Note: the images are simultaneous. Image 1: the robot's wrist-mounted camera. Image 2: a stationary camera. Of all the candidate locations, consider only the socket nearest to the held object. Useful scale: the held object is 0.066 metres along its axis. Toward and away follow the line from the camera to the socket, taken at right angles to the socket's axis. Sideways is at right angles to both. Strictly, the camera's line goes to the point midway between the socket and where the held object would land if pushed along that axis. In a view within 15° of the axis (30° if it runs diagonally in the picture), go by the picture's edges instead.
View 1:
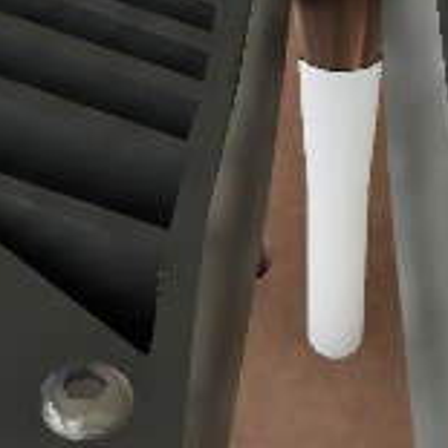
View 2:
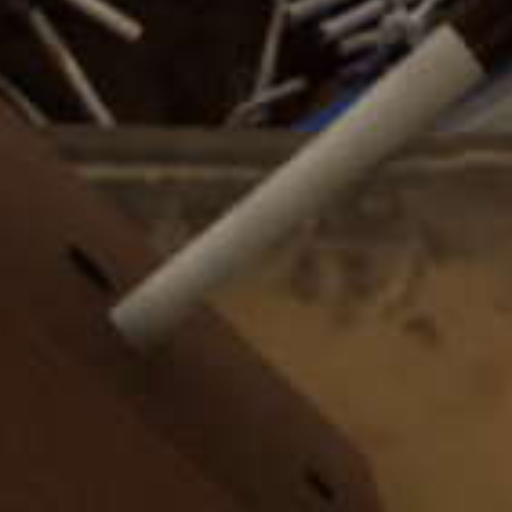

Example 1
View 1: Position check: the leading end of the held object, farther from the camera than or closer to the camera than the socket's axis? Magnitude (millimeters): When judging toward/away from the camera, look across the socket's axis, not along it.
Closer, 8.6 mm
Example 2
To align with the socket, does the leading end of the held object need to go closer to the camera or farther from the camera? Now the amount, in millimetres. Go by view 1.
Farther, 8.6 mm
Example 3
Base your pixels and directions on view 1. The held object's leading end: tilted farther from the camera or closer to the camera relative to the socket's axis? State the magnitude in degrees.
Closer, 8°
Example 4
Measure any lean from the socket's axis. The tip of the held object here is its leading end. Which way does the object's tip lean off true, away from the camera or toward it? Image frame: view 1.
Toward
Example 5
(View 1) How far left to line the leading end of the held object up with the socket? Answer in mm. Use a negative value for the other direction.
+7.8
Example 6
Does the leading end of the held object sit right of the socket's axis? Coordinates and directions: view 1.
Yes
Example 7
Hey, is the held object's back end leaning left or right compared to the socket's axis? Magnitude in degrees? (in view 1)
Right, 2°
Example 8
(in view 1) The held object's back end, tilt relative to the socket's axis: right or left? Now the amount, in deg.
Right, 2°
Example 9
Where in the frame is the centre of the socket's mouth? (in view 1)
(237, 254)
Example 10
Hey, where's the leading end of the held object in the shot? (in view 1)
(335, 335)
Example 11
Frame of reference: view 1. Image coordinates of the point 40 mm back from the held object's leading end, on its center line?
(339, 55)
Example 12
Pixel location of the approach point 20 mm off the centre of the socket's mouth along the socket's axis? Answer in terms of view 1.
(224, 153)
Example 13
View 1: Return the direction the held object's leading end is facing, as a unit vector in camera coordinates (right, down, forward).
[0.02, 0.64, 0.77]
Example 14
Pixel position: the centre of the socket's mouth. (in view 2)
(90, 270)
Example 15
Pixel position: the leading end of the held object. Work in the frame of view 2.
(125, 332)
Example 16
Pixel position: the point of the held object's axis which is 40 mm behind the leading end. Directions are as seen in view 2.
(465, 49)
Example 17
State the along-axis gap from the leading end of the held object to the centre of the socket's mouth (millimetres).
1.0 mm
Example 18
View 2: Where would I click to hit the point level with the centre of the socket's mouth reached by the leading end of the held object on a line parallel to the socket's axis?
(117, 339)
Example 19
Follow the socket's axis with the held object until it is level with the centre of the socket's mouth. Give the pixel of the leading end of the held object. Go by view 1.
(335, 339)
